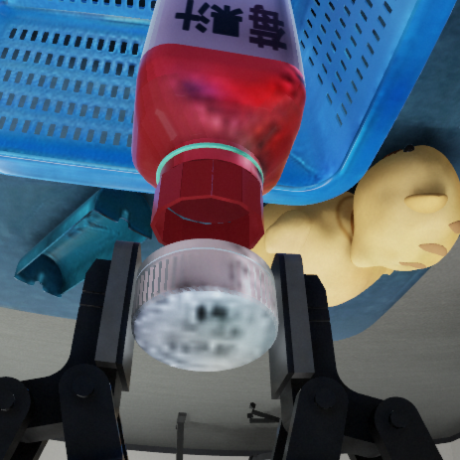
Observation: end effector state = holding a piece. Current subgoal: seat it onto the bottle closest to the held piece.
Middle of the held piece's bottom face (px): [205, 288]
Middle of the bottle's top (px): [207, 230]
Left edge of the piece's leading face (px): [135, 285]
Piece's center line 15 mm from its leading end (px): [204, 331]
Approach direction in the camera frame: [-0.03, -0.73, 0.68]
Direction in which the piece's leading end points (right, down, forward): [-0.07, -0.56, 0.82]
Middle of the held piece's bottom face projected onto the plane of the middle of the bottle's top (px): [207, 237]
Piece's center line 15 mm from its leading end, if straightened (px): [203, 337]
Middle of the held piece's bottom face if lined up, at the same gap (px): [205, 282]
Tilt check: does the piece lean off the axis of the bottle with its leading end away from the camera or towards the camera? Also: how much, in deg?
Away, 13°
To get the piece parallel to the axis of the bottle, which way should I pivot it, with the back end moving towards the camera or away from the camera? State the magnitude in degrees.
Away, 13°
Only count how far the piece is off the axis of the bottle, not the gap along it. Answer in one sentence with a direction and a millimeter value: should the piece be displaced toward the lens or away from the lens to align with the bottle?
It should be displaced 4.1 mm toward the lens.
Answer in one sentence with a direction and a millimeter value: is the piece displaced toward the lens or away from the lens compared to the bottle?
It is displaced 4.1 mm away from the lens.
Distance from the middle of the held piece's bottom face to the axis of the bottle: 4.1 mm
